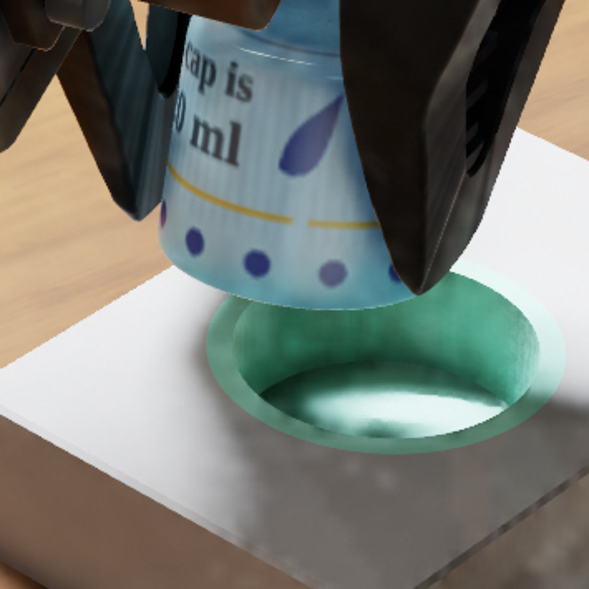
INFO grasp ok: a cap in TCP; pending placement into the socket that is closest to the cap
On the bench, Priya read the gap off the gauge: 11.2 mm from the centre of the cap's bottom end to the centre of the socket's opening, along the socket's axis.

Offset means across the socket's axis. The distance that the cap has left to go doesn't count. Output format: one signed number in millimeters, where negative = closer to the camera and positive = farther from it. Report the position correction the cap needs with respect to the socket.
-1.3
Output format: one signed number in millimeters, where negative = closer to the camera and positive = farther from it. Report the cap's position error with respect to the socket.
1.3
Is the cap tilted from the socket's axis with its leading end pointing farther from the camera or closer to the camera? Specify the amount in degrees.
closer, 13°
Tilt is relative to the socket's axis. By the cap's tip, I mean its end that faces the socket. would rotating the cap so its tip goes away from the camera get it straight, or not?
yes
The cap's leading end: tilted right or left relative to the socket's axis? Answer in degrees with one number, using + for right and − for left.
-5
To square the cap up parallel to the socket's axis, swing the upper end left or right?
left
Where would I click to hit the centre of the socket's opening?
(386, 347)
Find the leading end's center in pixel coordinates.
(298, 260)
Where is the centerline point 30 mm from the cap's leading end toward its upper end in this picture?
(327, 21)
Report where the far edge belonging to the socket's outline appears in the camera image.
(388, 261)
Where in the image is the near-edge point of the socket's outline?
(384, 438)
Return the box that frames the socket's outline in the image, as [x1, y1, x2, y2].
[232, 260, 539, 438]
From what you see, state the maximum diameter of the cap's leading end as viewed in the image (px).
285 px
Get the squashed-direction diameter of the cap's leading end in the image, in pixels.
104 px
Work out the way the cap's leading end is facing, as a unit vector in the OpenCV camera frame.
[-0.12, 0.91, 0.39]
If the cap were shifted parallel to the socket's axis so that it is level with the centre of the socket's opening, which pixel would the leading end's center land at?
(296, 337)
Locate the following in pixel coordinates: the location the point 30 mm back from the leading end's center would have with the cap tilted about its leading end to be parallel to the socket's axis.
(305, 43)
